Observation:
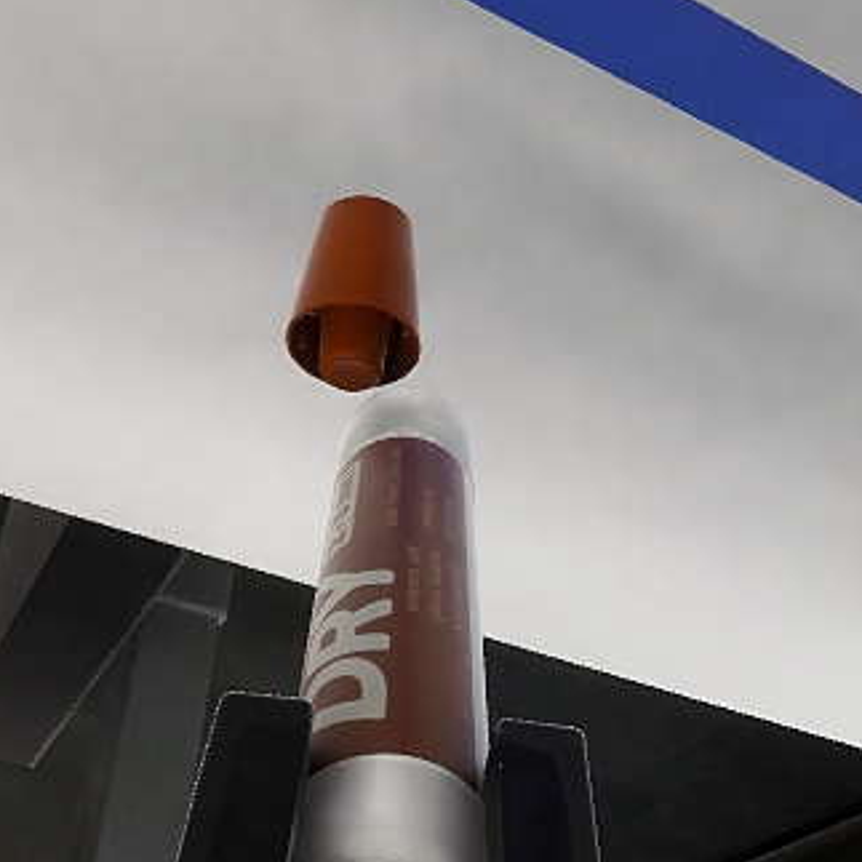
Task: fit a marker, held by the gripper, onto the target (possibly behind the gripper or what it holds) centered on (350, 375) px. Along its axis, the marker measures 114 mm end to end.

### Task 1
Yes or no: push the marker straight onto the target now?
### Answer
No. Tilt the marker's tail end 31 degrees away from the viewer, pivoting on its leading end. Shift the marker 8.6 mm to the left and 1.4 mm toward the viewer. Then guide it straight on.
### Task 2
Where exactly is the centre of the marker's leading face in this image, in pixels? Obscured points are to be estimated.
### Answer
[406, 447]
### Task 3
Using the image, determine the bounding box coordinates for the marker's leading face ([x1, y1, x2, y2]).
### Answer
[341, 386, 471, 505]
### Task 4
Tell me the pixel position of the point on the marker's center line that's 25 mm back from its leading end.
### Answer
[401, 529]
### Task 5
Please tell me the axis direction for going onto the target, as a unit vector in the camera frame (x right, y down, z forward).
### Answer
[0.03, -0.83, 0.56]
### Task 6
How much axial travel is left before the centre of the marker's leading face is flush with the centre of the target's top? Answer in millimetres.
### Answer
10.4 mm
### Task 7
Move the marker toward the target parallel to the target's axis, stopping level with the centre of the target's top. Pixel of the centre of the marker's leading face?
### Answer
[410, 387]
